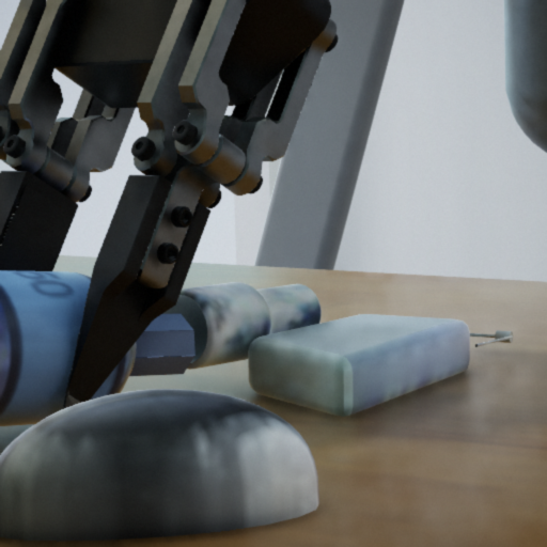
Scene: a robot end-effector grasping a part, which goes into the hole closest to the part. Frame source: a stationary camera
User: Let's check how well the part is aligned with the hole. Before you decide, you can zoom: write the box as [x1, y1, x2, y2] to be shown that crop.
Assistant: [0, 200, 270, 470]
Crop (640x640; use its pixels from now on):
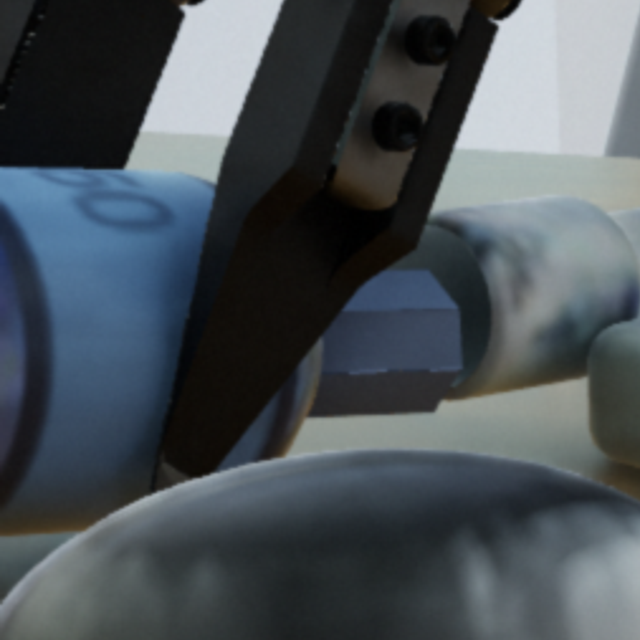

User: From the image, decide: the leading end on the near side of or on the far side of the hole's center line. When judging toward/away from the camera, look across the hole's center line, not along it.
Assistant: near side

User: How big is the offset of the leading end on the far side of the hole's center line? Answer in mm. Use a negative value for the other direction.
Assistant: -3

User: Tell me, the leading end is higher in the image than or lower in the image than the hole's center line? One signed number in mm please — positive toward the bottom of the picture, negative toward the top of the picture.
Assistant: 4

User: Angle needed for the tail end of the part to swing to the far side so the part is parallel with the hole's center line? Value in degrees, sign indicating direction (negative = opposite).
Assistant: 2

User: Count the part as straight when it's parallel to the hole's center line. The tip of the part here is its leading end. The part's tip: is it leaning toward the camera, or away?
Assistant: away

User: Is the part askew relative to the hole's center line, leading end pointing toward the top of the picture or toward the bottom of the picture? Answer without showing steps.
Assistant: down

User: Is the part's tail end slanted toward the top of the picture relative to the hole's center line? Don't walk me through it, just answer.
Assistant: yes
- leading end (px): [410, 342]
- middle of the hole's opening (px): [433, 307]
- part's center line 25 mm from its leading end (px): [249, 346]
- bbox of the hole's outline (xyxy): [377, 226, 491, 388]
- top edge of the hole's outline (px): [420, 227]
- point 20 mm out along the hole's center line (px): [307, 327]
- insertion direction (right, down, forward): [0.68, -0.09, 0.73]
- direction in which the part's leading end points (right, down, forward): [0.67, 0.01, 0.74]
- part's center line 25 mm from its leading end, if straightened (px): [247, 369]
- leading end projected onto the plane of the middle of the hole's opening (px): [457, 334]
